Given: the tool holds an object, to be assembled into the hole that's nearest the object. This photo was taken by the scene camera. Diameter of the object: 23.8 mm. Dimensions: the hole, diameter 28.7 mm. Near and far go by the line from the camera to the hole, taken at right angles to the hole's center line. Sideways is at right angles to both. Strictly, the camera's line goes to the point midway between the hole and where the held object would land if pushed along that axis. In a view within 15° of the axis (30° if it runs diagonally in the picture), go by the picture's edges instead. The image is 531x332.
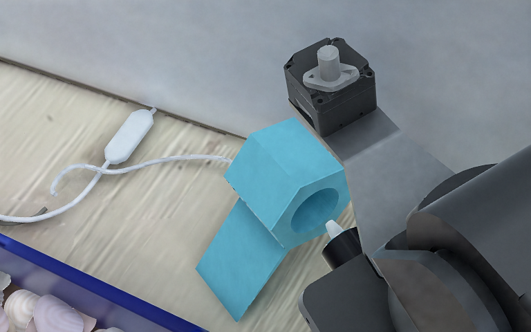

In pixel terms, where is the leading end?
(329, 222)

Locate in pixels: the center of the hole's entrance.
(314, 210)

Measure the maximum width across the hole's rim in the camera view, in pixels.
60 px

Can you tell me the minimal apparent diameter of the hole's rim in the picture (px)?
28 px

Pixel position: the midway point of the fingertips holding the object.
(400, 330)

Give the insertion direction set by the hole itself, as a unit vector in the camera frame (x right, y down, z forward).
[-0.57, -0.62, 0.54]

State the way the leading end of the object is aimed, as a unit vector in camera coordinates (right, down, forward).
[-0.51, -0.74, 0.44]

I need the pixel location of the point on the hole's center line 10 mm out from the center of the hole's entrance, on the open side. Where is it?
(327, 224)

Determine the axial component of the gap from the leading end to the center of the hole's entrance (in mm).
8 mm

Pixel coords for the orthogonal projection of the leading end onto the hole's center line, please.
(325, 222)

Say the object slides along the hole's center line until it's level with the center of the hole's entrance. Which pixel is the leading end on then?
(318, 211)

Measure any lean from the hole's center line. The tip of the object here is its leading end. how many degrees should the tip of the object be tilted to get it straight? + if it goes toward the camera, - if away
-6°

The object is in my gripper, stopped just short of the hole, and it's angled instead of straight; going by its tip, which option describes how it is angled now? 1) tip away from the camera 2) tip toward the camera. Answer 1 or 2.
2

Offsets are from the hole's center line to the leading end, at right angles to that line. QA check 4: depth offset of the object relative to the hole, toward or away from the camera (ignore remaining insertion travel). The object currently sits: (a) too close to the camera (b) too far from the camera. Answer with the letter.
b

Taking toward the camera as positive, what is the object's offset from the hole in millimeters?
-3 mm
